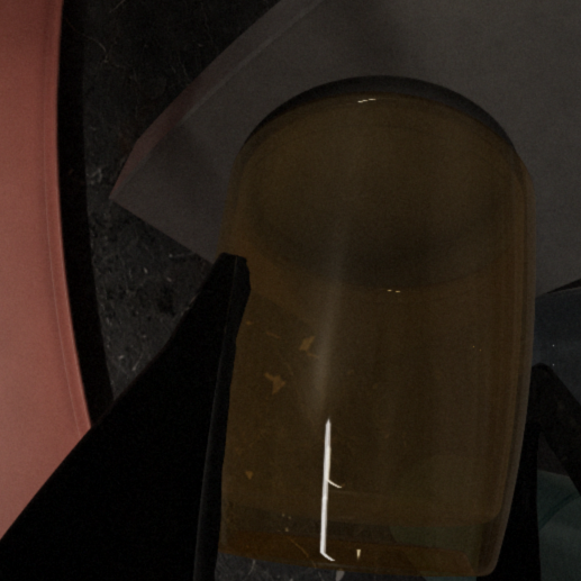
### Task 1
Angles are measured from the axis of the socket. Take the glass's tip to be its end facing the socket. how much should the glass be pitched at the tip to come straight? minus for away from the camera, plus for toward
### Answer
-7.2°
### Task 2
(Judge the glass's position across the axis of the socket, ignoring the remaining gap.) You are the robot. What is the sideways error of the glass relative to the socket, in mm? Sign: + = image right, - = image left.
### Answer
+0.7 mm
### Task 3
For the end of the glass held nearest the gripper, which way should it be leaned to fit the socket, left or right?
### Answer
right
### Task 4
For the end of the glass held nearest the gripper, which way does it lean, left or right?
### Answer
left
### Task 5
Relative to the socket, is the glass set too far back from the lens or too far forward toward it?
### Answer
Too far forward toward the lens, 3.8 mm.
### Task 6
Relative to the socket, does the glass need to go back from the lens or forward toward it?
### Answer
Back from the lens, 3.8 mm.
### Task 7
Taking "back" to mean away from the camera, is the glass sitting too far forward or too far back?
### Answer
too far forward
